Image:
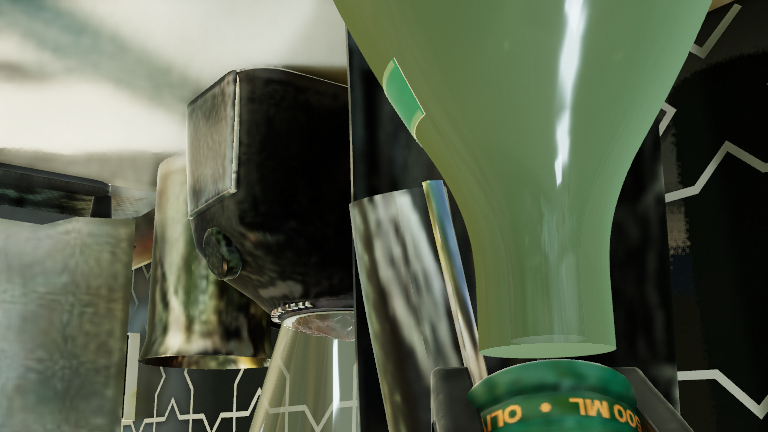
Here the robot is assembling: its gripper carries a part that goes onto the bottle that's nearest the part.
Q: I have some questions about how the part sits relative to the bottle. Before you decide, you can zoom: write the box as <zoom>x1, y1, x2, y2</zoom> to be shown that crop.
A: <zoom>400, 162, 670, 432</zoom>
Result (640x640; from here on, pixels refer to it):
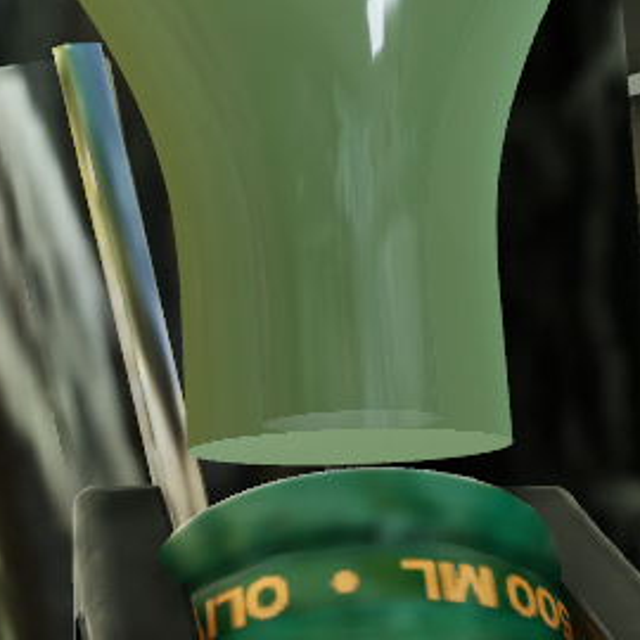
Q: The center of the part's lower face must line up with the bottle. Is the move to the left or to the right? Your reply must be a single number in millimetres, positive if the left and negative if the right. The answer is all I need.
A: 0
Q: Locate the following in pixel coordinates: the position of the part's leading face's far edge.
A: [359, 634]
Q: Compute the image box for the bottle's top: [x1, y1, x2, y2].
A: [186, 428, 511, 464]
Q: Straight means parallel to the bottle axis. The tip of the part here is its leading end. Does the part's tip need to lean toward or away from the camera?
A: It needs to lean toward the camera.
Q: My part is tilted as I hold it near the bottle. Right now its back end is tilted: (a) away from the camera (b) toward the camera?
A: b
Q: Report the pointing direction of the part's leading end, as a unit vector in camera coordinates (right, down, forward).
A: [-0.01, -0.79, 0.62]
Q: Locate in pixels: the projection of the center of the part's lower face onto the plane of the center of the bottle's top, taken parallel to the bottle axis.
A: [341, 449]
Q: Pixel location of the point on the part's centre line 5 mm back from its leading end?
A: [357, 614]
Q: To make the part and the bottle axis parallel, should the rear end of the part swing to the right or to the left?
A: Left
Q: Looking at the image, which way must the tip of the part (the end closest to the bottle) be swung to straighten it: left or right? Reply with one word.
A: right
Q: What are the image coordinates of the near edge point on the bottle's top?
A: [346, 429]
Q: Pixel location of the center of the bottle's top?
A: [347, 448]
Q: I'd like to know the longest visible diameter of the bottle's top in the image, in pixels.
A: 326 px
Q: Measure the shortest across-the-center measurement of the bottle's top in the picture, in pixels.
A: 35 px
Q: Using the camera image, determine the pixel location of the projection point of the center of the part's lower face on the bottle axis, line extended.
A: [354, 554]
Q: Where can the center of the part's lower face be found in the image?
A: [348, 554]
